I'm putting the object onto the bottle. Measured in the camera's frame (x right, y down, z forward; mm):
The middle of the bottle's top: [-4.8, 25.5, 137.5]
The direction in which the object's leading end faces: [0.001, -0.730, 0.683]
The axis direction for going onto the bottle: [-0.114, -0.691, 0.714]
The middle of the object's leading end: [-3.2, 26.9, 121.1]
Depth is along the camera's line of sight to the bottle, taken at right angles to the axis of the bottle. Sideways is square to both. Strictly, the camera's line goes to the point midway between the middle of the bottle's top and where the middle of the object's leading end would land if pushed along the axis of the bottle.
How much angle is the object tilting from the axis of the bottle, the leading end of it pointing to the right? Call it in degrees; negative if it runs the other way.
7

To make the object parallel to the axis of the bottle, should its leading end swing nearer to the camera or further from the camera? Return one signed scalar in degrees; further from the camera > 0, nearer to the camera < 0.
3

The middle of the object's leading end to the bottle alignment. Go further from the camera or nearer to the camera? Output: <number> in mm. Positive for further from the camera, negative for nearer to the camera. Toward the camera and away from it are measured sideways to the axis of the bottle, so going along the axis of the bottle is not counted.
10.3
